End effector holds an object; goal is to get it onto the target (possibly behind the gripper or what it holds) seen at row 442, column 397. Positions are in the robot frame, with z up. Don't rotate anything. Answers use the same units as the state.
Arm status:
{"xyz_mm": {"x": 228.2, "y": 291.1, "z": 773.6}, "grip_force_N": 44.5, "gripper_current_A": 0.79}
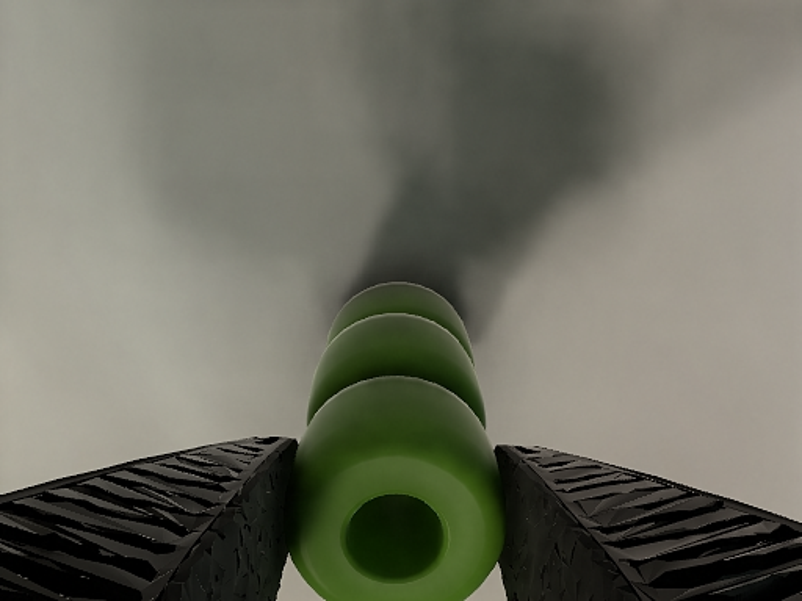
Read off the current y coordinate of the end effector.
291.1 mm
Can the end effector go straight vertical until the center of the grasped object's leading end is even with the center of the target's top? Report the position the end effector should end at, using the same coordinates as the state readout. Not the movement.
{"x": 228.2, "y": 291.1, "z": 771.0}
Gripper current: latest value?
0.79 A
